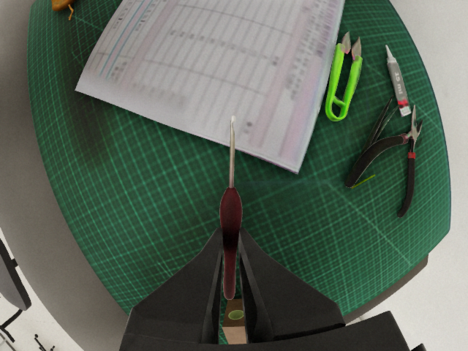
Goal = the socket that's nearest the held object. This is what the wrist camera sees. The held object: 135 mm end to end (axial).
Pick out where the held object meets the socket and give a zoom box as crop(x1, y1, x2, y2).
crop(170, 250, 270, 350)
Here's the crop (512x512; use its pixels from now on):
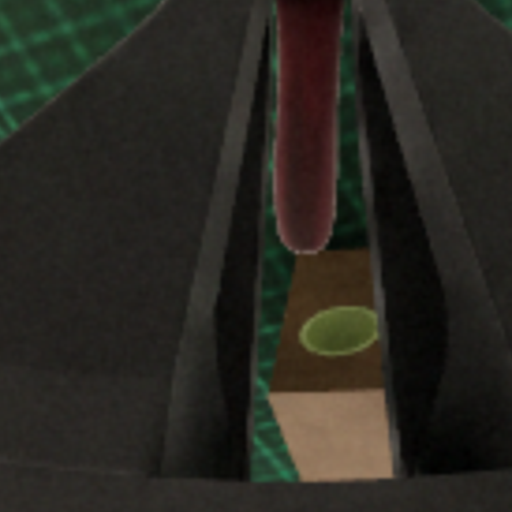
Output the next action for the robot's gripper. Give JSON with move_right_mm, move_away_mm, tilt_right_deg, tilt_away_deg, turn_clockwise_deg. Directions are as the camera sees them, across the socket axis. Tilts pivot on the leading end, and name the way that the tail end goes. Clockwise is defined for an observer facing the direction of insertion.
{"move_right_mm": 1.6, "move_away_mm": 3.8, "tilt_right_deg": -9, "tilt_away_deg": 18, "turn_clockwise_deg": 0}
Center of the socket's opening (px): (341, 330)
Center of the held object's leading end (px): (304, 243)
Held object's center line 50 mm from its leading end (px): (309, 37)
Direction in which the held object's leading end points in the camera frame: [-0.03, 0.91, 0.41]
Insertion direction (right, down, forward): [0.19, 0.97, 0.14]
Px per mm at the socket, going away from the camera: 4.0
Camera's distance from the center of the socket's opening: 19.2 cm
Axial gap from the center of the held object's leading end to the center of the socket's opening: 26.3 mm
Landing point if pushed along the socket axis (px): (336, 347)
